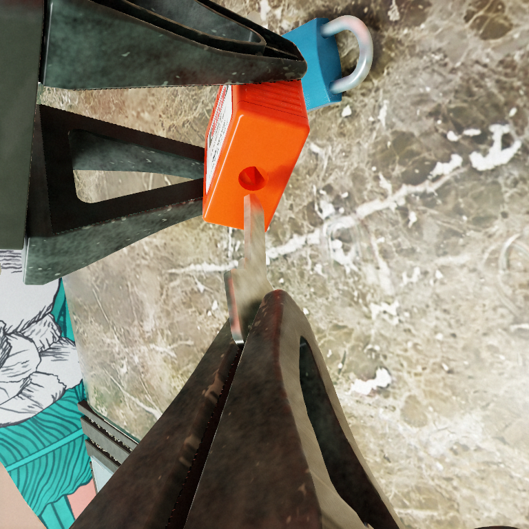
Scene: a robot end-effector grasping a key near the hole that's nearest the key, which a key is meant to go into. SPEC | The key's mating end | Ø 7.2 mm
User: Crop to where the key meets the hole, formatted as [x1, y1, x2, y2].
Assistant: [160, 110, 310, 260]
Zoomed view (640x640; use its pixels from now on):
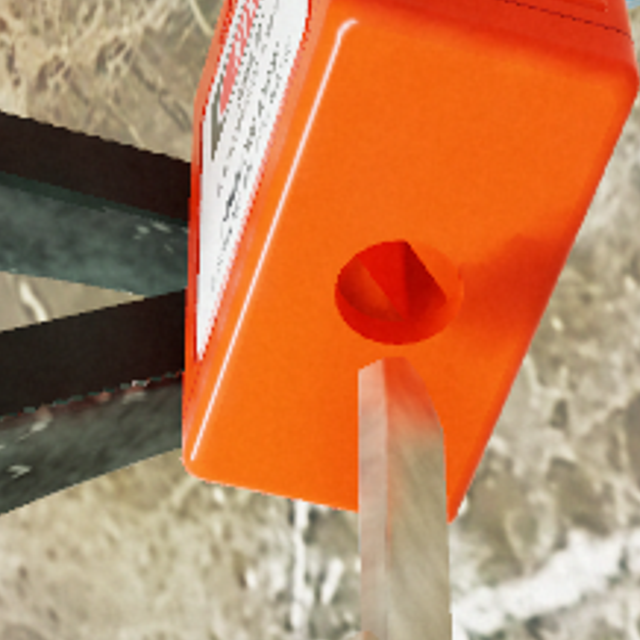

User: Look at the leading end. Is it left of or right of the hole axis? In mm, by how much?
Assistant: 0.2 mm left

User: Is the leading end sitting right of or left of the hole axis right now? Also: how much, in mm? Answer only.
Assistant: 0.2 mm left

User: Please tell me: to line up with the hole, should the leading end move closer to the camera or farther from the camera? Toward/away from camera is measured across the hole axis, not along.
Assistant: Closer

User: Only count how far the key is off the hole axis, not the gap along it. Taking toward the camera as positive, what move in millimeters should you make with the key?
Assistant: 2.9 mm

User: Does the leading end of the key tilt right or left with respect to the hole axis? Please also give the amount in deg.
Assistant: 1° right

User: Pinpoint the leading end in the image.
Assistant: (400, 374)

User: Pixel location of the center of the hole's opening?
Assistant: (398, 293)

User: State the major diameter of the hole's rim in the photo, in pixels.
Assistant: 129

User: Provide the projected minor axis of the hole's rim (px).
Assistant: 104

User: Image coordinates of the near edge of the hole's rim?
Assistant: (395, 239)

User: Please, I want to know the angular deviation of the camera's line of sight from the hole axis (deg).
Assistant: 37

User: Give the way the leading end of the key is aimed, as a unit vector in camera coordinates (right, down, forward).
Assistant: [-0.03, -0.70, 0.72]

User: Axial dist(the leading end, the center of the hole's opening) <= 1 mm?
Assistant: No

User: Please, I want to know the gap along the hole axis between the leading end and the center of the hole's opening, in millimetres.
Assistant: 4.8

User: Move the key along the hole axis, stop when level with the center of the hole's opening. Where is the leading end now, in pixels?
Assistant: (397, 328)

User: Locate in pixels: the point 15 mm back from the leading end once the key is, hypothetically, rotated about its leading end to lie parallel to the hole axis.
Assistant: (410, 530)

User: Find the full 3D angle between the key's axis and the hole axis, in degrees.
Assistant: 1
